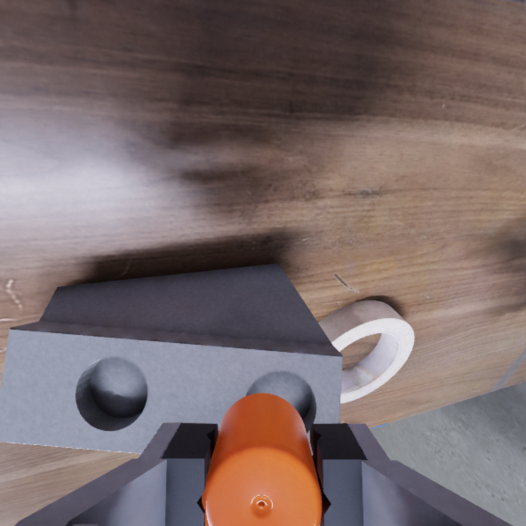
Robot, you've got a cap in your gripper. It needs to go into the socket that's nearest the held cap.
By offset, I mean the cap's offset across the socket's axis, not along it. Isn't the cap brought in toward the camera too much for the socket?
Yes
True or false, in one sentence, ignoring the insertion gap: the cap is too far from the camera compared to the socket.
False, it is not too far from the camera.
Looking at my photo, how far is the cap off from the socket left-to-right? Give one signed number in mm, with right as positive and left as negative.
-7.3 mm
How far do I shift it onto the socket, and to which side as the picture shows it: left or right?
7.3 mm to the right
